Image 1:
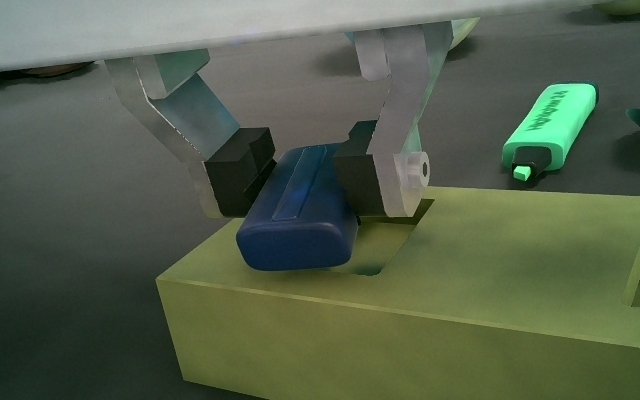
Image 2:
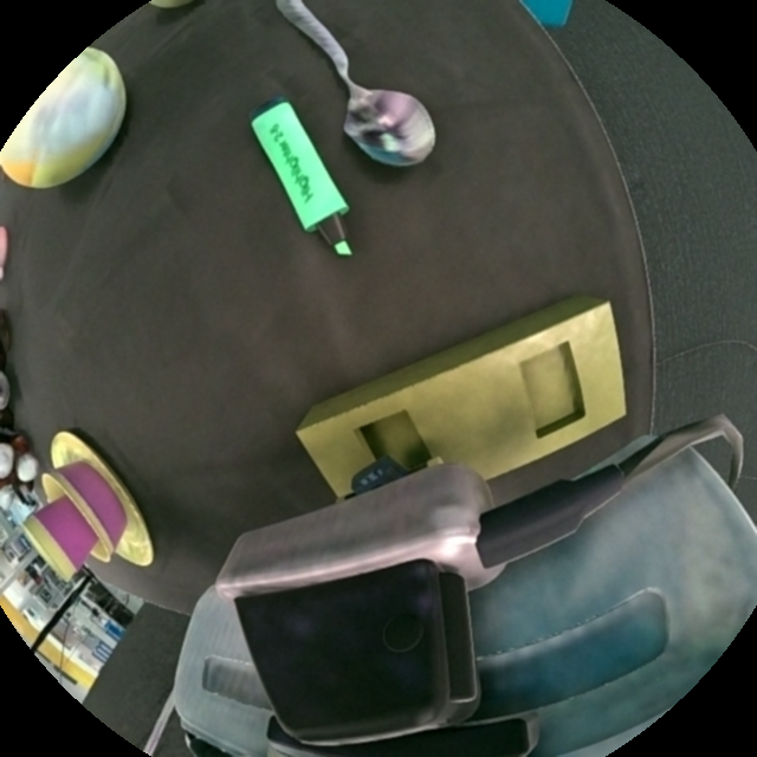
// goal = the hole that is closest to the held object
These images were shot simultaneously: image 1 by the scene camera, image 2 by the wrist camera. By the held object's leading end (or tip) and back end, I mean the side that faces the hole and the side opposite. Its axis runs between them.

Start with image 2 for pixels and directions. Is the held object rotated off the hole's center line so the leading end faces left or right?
Left

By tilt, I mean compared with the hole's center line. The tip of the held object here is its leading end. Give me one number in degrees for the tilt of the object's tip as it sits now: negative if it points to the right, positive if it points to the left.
+4°

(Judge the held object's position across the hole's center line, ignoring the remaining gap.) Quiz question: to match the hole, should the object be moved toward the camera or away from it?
Toward it

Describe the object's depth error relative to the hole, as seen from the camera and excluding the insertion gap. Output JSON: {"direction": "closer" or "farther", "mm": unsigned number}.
{"direction": "farther", "mm": 12.3}

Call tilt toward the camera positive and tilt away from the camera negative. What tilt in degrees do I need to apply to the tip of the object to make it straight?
-8°

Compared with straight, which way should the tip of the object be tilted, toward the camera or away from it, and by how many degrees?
Away from the camera, 8°

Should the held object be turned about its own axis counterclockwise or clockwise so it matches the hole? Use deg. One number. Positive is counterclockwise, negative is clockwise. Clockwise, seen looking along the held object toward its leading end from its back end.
-15

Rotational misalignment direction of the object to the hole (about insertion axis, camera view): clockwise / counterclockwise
counterclockwise
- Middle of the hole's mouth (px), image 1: [359, 230]
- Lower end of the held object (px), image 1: [317, 224]
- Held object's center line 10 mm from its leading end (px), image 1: [307, 189]
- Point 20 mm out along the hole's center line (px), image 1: [347, 157]
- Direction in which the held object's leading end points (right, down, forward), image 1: [0.23, 0.83, 0.50]
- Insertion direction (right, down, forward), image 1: [0.16, 0.91, 0.38]
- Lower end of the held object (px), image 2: [397, 484]
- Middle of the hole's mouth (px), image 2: [398, 455]
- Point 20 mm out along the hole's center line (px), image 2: [396, 481]
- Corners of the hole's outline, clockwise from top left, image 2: [351, 429], [409, 407], [441, 477], [388, 495]
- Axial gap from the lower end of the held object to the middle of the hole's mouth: 6.7 mm
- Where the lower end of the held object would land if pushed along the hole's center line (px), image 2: [398, 475]
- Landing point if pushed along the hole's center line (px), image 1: [321, 248]

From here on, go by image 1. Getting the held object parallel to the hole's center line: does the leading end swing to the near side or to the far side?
Near side
